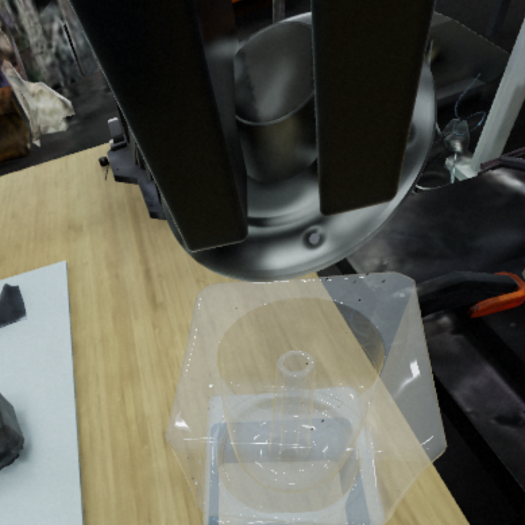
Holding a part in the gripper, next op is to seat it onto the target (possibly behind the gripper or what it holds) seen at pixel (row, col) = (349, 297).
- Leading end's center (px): [283, 152]
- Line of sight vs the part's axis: 39°
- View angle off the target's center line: 46°
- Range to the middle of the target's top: 8.3 cm
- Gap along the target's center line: 34.5 mm
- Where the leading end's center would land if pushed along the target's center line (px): [277, 359]

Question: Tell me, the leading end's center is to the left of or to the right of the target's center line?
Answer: Left

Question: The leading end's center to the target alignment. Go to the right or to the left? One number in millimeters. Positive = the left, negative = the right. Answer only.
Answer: -3.6

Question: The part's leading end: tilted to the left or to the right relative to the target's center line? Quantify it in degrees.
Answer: Right, 6°

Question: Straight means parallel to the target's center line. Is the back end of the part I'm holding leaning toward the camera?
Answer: Yes.

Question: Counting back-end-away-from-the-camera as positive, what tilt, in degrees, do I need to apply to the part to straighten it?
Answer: 29 degrees

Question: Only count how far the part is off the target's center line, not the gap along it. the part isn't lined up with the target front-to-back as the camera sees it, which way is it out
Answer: forward, toward the camera

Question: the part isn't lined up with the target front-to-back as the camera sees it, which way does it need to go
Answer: back, away from the camera
